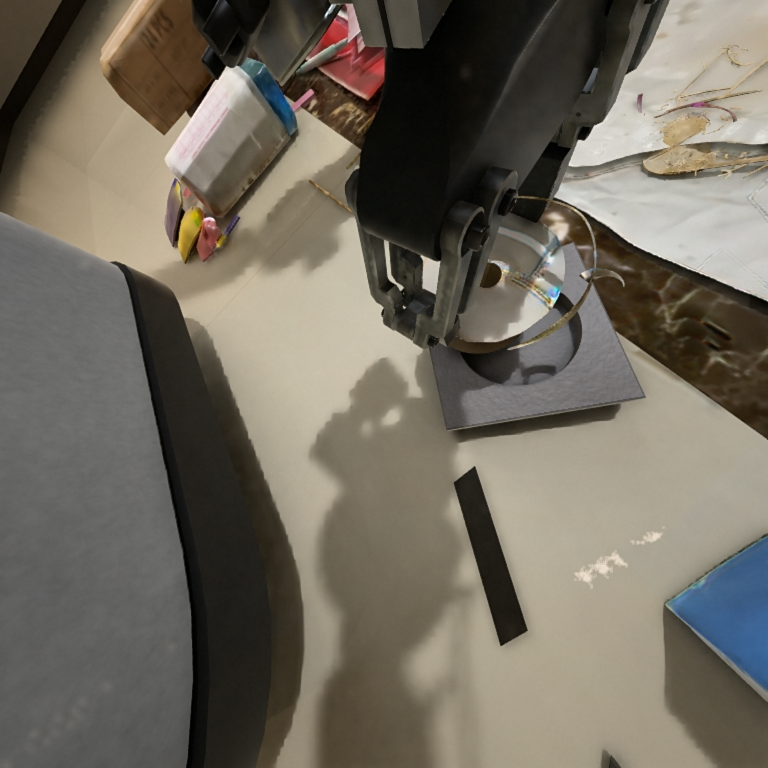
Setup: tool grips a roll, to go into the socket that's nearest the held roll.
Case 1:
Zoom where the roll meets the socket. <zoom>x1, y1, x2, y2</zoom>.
<zoom>270, 130, 620, 480</zoom>
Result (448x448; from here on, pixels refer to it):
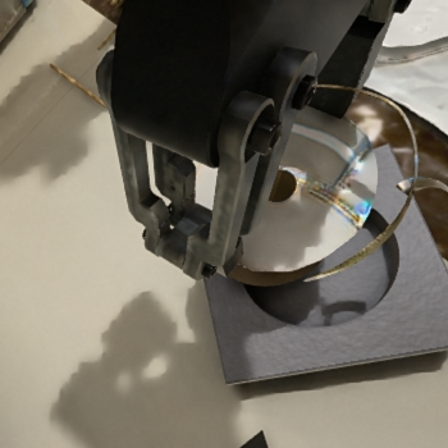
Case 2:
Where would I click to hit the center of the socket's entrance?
(312,258)
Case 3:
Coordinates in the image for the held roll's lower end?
(266,222)
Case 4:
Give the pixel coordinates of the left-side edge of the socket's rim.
(239,255)
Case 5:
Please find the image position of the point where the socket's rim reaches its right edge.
(400,262)
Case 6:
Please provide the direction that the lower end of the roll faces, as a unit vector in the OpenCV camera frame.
[0.27, 0.06, 0.96]
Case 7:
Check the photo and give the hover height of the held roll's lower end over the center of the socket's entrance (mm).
8.3 mm
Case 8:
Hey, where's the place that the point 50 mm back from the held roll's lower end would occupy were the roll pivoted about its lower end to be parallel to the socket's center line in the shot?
(267,162)
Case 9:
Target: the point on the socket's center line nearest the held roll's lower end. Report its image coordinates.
(314,252)
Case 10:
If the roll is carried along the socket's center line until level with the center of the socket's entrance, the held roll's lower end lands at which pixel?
(266,229)
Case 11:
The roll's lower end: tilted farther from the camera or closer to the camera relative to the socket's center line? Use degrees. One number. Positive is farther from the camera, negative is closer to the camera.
7
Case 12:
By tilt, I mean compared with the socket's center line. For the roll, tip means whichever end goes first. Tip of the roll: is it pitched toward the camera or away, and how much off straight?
Away, 7°
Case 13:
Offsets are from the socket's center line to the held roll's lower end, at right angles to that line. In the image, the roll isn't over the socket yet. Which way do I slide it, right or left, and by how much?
Right, 27.2 mm
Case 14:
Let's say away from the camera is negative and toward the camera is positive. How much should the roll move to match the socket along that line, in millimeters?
+17.8 mm
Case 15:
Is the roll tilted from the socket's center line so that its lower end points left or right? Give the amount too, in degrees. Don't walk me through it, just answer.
Left, 8°
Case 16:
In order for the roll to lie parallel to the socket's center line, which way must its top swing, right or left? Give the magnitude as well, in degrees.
Left, 8°
